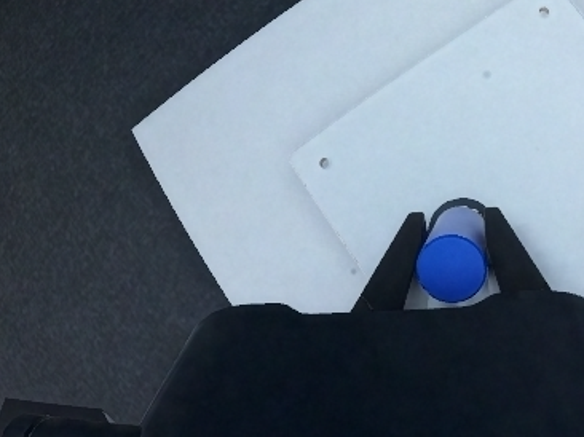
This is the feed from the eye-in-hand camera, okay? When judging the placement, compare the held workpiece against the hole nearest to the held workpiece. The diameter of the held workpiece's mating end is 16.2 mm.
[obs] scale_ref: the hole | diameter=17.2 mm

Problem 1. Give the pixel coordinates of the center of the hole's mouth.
(461, 232)
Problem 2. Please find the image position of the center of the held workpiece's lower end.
(460, 232)
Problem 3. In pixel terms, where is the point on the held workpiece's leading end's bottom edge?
(460, 258)
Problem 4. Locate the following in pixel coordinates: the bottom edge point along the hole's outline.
(461, 259)
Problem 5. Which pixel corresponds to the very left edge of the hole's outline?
(434, 232)
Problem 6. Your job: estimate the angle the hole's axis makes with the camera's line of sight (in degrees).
3
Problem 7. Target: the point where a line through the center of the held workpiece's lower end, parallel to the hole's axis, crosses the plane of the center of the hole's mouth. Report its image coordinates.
(461, 233)
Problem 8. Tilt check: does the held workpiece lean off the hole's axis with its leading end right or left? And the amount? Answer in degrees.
1° right
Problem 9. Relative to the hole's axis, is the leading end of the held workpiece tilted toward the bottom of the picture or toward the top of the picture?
Up
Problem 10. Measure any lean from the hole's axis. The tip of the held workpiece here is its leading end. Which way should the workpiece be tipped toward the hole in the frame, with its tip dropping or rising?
dropping
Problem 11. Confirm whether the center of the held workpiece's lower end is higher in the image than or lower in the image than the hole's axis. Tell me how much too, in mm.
0.3 mm lower
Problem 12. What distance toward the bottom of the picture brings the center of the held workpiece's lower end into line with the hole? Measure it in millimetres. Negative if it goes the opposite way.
-0.3
